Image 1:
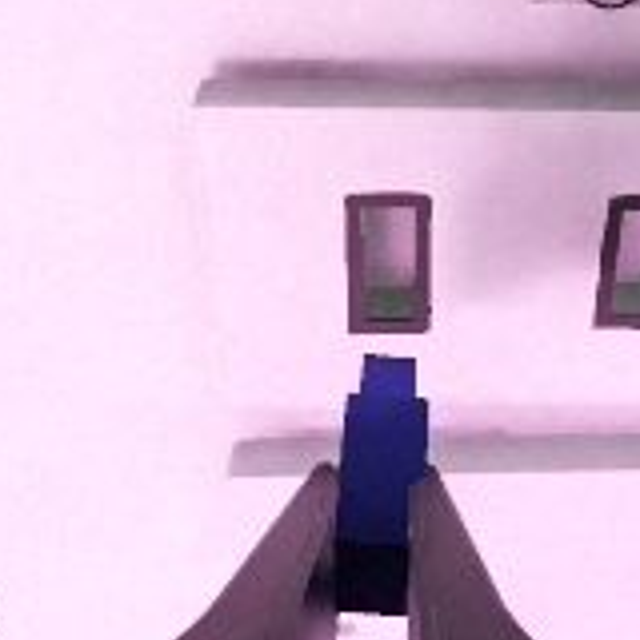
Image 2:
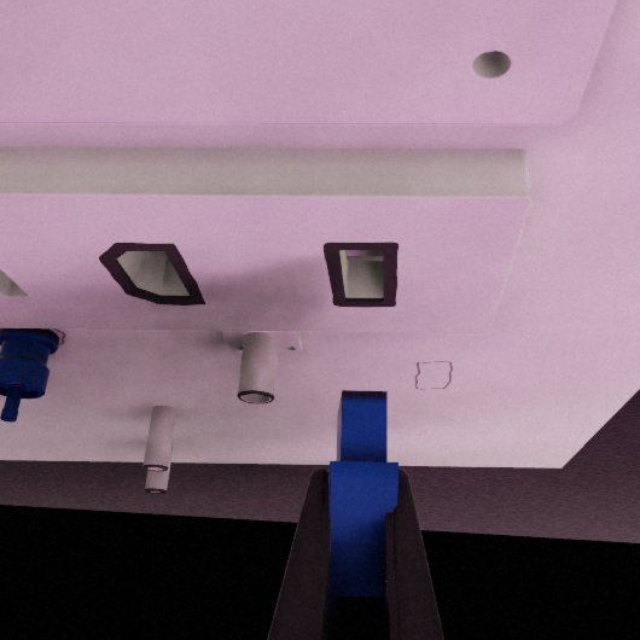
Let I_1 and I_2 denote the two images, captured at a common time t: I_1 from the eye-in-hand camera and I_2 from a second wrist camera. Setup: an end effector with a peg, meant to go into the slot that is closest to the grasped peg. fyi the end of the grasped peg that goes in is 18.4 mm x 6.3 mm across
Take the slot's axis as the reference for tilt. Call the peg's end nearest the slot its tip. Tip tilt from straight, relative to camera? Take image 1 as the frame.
5° away from the camera.
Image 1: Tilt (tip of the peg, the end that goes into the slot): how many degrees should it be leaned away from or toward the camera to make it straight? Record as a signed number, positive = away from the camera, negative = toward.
-5°
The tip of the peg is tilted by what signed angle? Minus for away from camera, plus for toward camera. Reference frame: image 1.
-5°
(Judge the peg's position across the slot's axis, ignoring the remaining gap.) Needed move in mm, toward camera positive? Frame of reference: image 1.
5.9 mm
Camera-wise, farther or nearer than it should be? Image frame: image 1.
Farther
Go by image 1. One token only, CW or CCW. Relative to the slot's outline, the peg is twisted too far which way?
CW
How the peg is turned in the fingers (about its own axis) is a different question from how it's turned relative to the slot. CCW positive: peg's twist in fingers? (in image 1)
-5°
